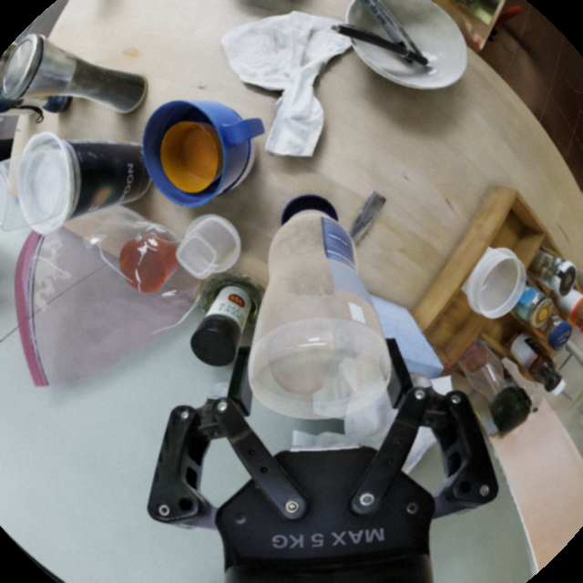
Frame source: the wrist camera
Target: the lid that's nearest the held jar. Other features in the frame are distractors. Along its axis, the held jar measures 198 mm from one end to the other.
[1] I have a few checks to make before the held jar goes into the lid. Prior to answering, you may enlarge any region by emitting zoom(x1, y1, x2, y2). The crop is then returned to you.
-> zoom(150, 160, 410, 420)
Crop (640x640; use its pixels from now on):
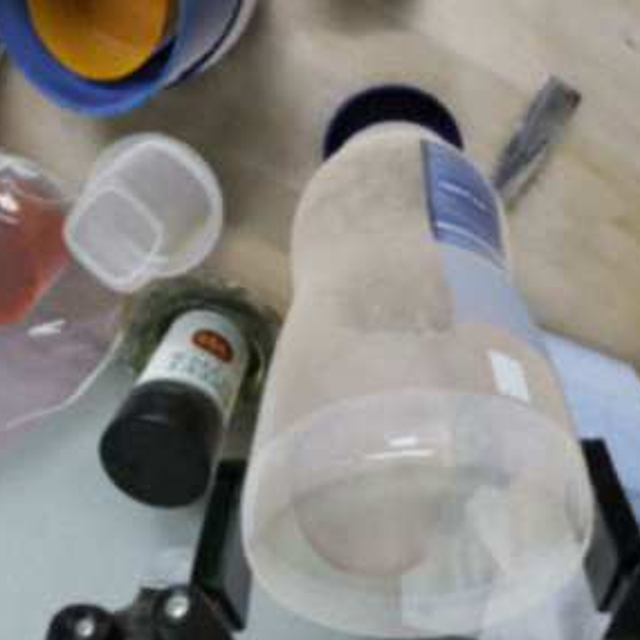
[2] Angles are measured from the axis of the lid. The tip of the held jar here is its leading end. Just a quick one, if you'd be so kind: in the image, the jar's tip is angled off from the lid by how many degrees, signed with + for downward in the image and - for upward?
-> -12°
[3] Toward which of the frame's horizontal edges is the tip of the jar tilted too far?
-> Toward the top edge
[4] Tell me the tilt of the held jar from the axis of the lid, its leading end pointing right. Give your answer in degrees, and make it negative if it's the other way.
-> -1
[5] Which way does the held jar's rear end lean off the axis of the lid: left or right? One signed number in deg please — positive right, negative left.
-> 1
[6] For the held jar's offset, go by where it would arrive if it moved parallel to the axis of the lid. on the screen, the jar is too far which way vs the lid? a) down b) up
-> a
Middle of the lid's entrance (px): [392, 154]
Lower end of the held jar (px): [395, 183]
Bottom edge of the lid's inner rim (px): [391, 217]
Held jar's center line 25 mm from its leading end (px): [397, 208]
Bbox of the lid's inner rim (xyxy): [327, 88, 459, 217]
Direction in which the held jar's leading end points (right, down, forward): [0.03, -0.61, 0.79]
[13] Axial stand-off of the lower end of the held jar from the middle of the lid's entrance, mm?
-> Can't tell exactly when looking along the axis: probably 0 to 16 mm. A look from the side would help.
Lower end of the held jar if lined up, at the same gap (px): [393, 157]
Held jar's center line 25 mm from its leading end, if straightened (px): [397, 196]
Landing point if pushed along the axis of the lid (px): [395, 179]
